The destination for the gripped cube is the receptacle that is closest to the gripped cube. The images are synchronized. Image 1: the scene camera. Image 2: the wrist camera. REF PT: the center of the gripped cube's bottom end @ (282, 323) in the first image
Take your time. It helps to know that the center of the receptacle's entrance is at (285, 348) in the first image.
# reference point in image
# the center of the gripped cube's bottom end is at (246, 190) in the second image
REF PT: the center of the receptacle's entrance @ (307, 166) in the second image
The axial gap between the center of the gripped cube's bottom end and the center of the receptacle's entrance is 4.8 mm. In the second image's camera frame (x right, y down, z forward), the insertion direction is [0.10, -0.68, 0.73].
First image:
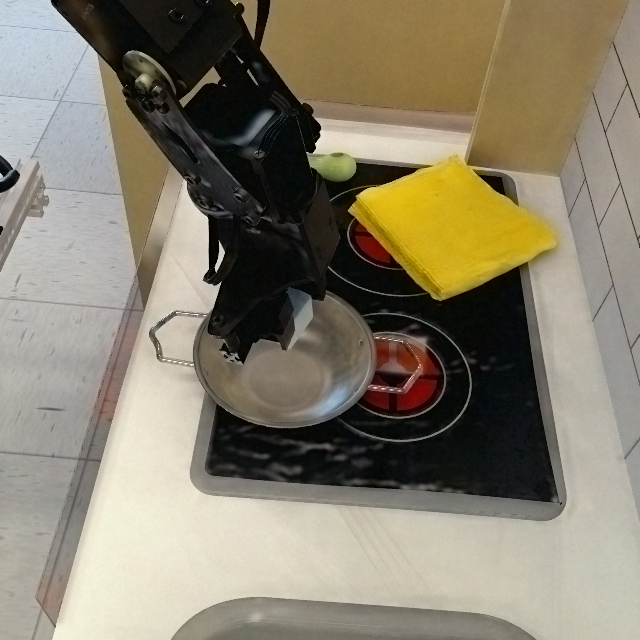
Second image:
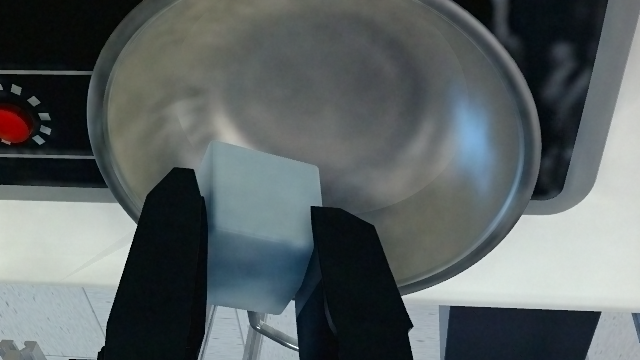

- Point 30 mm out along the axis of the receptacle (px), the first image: (287, 312)
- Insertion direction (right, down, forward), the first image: [-0.07, 0.64, 0.77]
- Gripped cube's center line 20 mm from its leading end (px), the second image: (248, 262)
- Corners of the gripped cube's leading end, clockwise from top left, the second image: (211, 136), (320, 164), (276, 235), (176, 214)
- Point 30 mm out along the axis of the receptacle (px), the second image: (289, 271)
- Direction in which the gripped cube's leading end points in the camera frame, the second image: [-0.09, -0.72, 0.69]
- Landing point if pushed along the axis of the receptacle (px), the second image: (250, 175)
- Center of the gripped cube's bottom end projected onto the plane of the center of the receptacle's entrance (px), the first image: (282, 328)
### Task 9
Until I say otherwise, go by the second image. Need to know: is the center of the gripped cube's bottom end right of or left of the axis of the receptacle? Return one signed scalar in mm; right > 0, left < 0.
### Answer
-12.1
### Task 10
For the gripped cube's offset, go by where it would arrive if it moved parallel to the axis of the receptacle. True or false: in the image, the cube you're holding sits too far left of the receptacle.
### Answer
True
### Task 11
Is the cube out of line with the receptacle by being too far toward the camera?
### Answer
No
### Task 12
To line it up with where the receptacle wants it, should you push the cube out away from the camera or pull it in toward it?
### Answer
Pull in
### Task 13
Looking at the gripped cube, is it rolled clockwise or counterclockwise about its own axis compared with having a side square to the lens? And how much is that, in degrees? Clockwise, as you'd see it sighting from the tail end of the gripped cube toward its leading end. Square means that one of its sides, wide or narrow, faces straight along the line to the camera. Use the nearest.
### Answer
Clockwise, 21°
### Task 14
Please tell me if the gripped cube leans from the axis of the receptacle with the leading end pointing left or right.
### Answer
Left
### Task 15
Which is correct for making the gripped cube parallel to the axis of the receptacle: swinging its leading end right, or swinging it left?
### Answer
Right
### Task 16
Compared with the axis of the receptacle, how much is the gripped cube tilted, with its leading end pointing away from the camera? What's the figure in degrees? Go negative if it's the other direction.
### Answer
-1
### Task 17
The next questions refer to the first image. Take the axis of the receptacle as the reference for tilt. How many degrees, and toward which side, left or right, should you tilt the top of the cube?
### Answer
4 degrees, right
